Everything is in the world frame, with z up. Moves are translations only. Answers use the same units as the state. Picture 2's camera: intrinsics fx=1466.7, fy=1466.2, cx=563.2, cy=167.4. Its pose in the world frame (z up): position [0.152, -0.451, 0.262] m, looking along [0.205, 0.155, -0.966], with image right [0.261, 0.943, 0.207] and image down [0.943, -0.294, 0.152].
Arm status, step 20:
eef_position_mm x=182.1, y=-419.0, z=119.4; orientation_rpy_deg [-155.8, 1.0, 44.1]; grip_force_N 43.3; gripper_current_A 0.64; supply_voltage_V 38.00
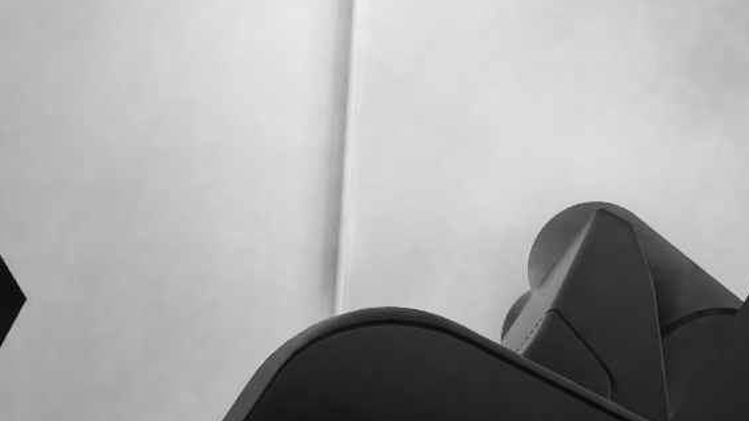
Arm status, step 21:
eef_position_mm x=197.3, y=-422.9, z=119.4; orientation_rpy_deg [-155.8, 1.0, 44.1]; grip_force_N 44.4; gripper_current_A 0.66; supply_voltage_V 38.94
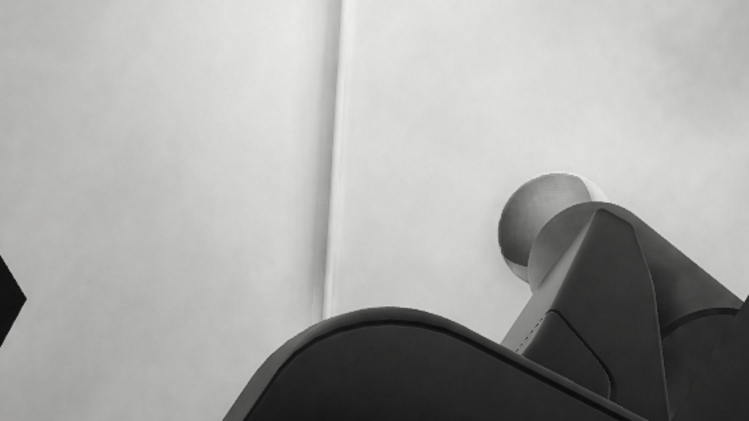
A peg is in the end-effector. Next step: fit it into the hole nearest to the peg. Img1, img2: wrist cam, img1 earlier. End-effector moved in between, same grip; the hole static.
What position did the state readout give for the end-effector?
x=197.3, y=-422.9, z=119.4
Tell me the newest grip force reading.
44.4 N
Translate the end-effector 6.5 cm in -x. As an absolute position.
x=132.3, y=-422.9, z=119.4
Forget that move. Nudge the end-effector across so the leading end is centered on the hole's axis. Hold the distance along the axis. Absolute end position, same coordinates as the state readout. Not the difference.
x=200.2, y=-421.2, z=119.4
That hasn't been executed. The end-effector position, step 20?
x=182.1, y=-419.0, z=119.4
